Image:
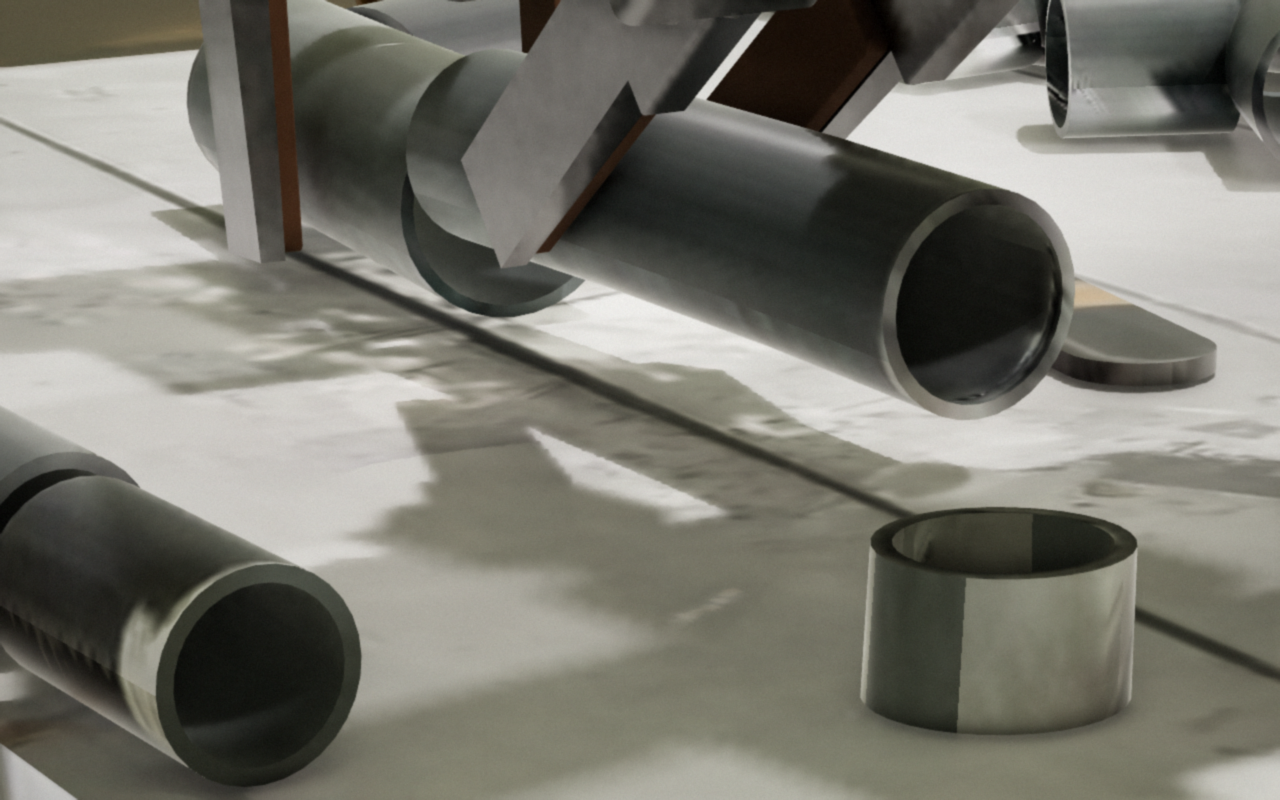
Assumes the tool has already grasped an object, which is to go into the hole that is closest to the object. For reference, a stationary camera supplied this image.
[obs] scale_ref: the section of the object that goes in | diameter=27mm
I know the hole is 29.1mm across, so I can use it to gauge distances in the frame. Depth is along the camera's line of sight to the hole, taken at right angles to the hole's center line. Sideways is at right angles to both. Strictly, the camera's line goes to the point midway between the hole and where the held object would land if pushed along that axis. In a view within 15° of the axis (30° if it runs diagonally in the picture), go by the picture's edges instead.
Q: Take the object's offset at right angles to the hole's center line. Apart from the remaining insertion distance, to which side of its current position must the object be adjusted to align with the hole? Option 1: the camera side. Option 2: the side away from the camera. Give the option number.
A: 2
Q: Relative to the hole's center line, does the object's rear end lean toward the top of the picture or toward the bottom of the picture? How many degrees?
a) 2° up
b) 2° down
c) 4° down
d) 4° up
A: d
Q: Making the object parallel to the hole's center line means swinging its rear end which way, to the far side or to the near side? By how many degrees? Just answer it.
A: Near side, 7°
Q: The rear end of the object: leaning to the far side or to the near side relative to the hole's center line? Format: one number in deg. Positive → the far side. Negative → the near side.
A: 7
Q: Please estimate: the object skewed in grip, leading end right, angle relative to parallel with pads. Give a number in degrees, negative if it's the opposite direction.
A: 0
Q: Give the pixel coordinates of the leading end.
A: (492, 145)
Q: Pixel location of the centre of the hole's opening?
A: (511, 201)
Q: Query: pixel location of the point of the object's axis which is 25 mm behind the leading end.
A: (582, 175)
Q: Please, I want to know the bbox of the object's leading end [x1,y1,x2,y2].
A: [405, 48, 577, 241]
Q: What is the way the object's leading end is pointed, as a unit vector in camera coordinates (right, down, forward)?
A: [-0.51, -0.21, 0.83]
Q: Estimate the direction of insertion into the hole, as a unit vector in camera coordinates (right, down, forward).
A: [-0.39, -0.23, 0.89]
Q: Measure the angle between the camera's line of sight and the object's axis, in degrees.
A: 30°
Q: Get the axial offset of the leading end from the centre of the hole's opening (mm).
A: 3 mm
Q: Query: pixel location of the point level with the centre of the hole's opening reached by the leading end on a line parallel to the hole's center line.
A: (485, 141)
